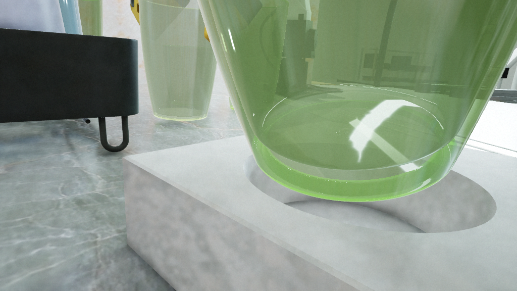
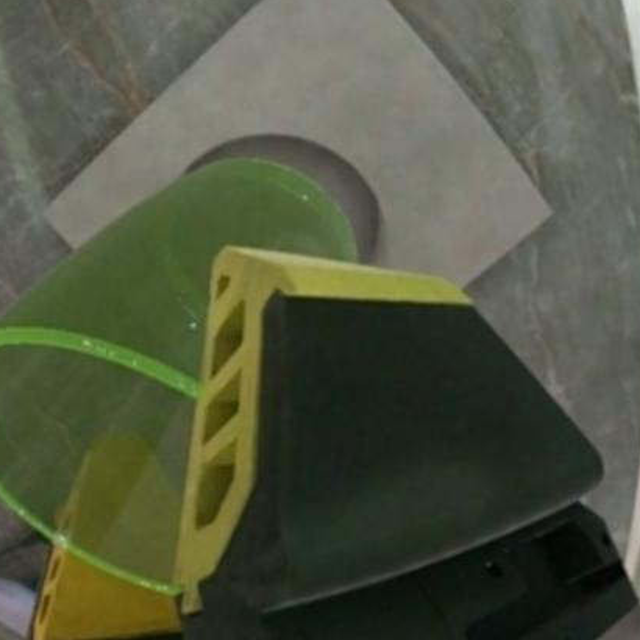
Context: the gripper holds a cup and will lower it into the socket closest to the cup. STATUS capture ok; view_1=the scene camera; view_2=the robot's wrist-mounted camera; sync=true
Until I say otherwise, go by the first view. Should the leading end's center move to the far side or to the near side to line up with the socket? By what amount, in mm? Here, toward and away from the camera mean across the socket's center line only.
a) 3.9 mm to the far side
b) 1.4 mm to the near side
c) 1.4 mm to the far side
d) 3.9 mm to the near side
b
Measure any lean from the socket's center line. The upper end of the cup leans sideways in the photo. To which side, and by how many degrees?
Left, 5°
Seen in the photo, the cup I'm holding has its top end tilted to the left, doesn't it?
Yes
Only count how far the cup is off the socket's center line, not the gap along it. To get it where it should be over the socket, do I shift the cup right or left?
right
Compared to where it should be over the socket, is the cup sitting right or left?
left
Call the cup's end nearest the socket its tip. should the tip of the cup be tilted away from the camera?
no
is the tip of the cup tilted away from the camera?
yes
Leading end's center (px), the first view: (346, 142)
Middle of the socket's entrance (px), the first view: (356, 172)
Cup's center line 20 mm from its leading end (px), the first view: (347, 83)
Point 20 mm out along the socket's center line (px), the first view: (366, 111)
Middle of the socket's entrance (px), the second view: (270, 250)
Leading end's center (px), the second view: (256, 250)
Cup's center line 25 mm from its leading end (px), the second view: (229, 300)
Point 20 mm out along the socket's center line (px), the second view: (265, 274)
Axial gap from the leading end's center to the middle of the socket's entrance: 9.1 mm
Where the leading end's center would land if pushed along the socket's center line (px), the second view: (258, 240)
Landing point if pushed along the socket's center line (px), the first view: (342, 168)
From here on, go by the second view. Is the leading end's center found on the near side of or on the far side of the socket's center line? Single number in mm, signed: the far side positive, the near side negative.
-2.2
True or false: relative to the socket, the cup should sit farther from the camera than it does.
True
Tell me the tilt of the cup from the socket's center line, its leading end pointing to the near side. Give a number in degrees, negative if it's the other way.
16
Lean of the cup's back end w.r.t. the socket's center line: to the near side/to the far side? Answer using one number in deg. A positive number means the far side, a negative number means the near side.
16
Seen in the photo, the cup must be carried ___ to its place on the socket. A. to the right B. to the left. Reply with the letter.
A
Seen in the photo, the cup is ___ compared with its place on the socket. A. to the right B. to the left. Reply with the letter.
B
